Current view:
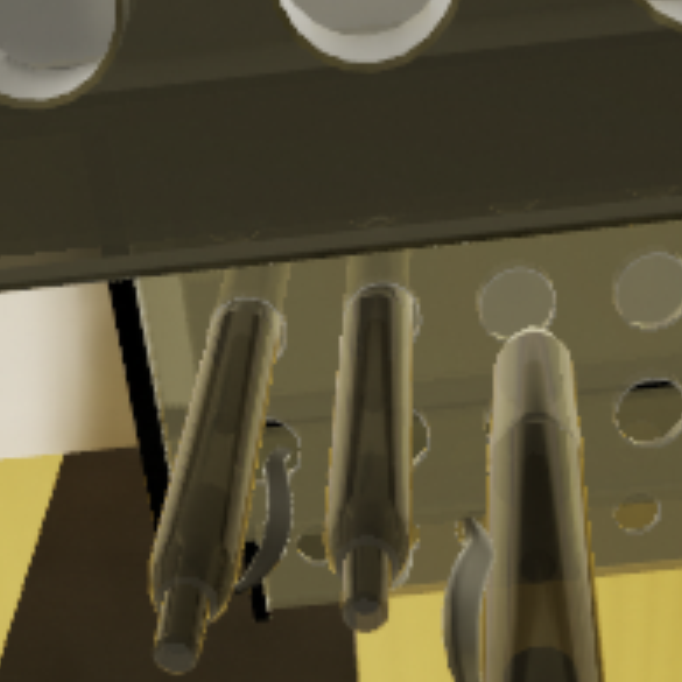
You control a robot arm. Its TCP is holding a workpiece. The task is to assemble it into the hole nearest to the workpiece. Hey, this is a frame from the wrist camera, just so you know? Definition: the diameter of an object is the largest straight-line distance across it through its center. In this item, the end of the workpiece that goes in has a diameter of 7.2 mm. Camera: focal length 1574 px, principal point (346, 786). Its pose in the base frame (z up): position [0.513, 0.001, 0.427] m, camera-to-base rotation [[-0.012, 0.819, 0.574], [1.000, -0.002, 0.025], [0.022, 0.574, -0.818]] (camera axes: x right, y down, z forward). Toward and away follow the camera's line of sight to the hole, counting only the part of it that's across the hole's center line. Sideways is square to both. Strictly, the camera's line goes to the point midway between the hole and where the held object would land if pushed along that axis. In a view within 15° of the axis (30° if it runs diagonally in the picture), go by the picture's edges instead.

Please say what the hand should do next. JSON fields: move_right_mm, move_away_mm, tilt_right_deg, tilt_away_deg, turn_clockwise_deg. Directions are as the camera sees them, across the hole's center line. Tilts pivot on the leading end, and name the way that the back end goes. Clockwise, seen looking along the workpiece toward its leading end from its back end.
{"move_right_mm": -0.5, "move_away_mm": 0.7, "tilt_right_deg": 5, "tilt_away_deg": 7, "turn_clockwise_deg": 0}
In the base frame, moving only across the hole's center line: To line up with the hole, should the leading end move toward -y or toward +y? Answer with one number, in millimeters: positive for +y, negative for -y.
-0.2
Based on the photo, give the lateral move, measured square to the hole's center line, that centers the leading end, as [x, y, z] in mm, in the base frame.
[0.9, -0.2, 0.0]
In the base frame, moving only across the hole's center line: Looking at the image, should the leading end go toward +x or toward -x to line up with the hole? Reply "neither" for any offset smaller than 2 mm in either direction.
neither
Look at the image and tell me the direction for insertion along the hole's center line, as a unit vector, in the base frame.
[0.00, 0.00, -1.00]
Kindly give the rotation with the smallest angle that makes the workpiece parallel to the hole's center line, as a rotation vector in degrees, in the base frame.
[-7, 4, 0]
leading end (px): (532, 338)
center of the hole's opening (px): (517, 306)
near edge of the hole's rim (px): (506, 272)
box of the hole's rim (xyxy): [481, 270, 554, 342]
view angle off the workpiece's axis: 15 degrees
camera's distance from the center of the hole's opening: 24.9 cm
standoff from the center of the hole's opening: 16.4 mm
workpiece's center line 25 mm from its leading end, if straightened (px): (555, 404)
